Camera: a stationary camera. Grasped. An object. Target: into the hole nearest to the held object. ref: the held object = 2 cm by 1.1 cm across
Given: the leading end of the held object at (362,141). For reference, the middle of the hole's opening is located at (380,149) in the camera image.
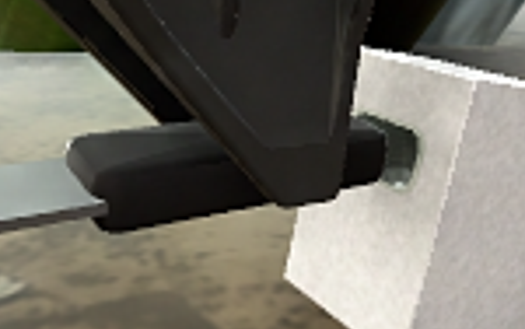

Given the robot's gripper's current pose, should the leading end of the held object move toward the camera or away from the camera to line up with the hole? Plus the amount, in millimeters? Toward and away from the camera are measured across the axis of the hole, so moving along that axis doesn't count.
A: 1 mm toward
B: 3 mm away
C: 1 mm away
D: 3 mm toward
B

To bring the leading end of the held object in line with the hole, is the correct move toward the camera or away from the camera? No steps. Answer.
away

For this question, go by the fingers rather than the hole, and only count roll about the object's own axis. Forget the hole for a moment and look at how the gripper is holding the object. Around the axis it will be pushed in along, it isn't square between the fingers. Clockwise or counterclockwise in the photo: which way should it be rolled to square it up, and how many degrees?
counterclockwise, 10.2 degrees

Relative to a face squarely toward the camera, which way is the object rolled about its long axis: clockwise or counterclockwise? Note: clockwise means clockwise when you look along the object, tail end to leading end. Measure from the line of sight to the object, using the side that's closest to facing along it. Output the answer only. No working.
clockwise

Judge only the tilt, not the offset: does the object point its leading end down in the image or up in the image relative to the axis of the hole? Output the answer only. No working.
up

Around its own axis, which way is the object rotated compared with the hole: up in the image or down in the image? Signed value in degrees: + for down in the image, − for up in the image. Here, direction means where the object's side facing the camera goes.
+5.3

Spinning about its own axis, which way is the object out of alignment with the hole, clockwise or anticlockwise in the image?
It's out clockwise.

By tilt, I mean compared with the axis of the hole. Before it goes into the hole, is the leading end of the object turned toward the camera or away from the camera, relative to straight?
toward

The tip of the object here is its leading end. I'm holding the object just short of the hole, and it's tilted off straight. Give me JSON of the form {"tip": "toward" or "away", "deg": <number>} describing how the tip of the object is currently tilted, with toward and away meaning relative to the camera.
{"tip": "toward", "deg": 1.8}
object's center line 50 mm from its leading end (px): (115,179)
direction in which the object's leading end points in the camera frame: [0.84, -0.16, 0.52]
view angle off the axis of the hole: 48.1°
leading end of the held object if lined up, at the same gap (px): (352,147)
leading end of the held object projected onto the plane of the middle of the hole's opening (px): (391,143)
